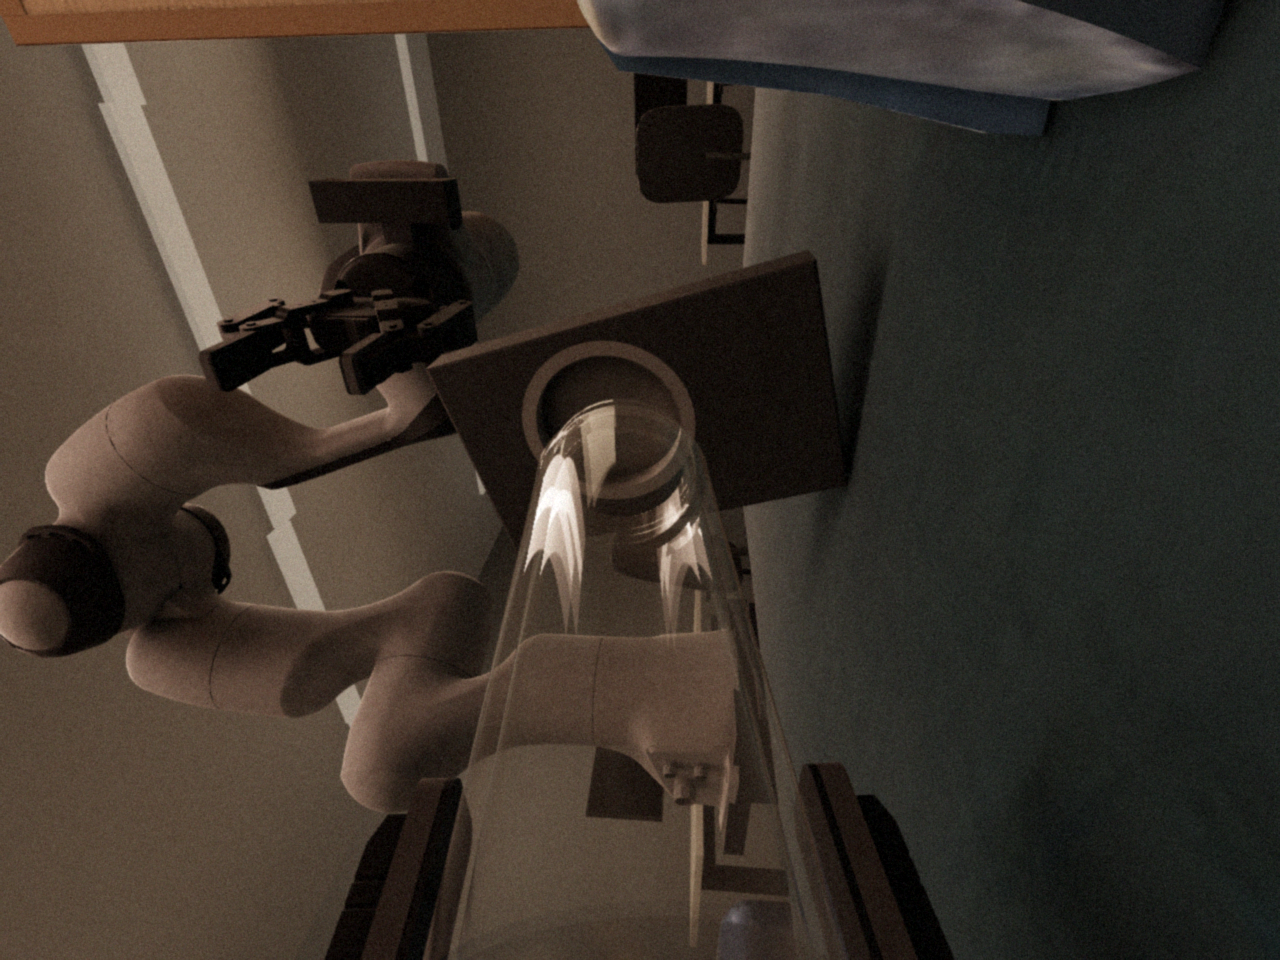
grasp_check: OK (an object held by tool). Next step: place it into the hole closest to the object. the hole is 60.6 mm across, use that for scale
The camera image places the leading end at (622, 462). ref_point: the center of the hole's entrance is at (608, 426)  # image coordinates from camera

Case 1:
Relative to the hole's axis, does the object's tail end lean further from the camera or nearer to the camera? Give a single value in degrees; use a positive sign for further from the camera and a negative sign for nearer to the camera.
-3
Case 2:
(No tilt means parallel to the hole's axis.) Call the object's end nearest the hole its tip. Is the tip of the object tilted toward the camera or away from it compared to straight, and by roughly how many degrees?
Away from the camera, 3°
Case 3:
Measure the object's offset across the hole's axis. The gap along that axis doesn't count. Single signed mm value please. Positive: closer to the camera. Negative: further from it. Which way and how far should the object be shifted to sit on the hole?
12.4
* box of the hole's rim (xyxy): [536, 355, 680, 488]
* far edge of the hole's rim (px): (593, 485)
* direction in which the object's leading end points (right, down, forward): [-0.04, -0.49, 0.87]
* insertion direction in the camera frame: [0.08, -0.51, 0.86]
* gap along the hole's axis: 5.3 mm
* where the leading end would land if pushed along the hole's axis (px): (623, 456)
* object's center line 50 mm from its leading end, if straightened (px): (606, 532)
